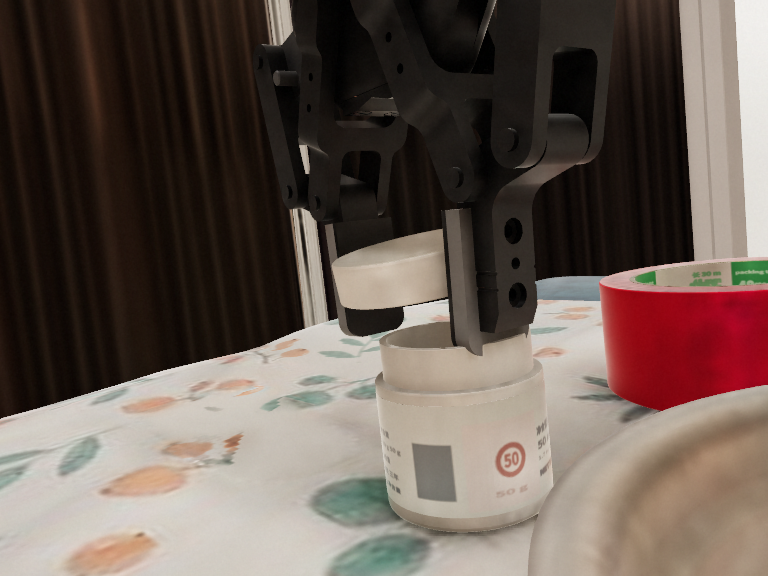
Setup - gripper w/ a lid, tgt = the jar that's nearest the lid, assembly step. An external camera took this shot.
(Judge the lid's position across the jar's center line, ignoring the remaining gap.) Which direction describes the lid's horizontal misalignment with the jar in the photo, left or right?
Left

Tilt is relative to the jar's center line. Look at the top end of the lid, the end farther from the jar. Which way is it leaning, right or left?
Left

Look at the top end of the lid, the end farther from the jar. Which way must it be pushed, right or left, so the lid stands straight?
Right

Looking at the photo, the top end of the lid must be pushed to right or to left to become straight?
right

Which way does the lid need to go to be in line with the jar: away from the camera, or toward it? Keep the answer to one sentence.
It needs to go toward the camera.

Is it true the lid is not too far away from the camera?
No

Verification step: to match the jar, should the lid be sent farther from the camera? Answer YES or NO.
NO

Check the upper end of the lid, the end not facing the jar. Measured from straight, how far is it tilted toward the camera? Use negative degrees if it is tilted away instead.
5°
